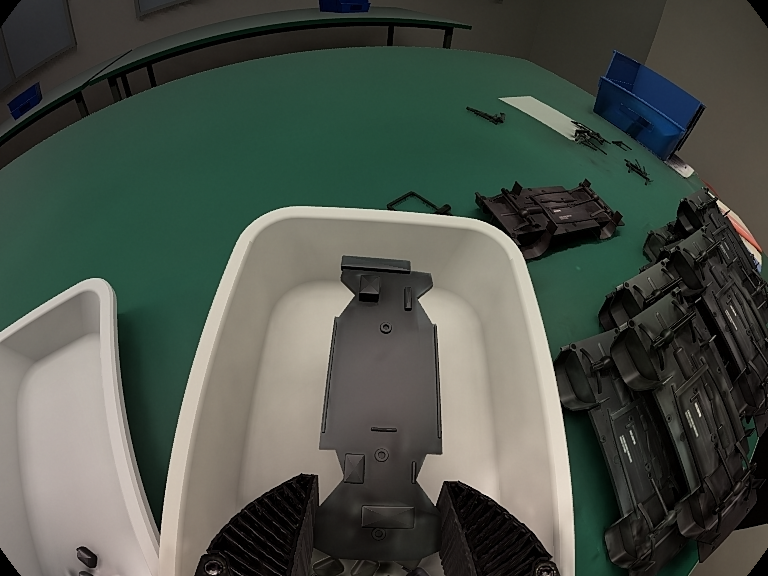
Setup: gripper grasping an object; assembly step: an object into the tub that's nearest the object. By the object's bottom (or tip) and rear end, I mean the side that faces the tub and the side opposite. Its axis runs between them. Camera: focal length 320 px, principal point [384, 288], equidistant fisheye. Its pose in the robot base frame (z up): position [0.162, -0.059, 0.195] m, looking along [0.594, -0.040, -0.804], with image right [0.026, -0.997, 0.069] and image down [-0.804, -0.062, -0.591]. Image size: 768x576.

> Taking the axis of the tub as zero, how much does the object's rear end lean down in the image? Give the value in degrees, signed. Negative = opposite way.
1
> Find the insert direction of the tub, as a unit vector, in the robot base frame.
[0.00, 0.00, -1.00]
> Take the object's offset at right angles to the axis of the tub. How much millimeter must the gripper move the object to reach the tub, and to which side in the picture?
2.0 mm to the left
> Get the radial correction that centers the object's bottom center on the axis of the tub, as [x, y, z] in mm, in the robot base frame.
[-7.0, 1.8, 0.0]
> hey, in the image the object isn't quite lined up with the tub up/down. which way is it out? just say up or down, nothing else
up
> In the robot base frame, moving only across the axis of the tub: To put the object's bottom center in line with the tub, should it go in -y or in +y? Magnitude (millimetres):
+y, 1.8 mm
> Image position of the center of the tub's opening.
[376, 416]
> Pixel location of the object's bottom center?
[382, 393]
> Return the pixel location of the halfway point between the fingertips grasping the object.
[378, 499]
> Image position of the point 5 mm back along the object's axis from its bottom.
[384, 389]
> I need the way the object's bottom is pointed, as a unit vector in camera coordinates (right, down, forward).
[-0.09, 0.58, 0.81]
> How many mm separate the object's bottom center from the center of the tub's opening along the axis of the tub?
Can't tell exactly from nearly end-on: roughly 0 to 14 mm. A look from the side would help.
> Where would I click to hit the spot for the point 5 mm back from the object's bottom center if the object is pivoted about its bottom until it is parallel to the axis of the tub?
[383, 389]
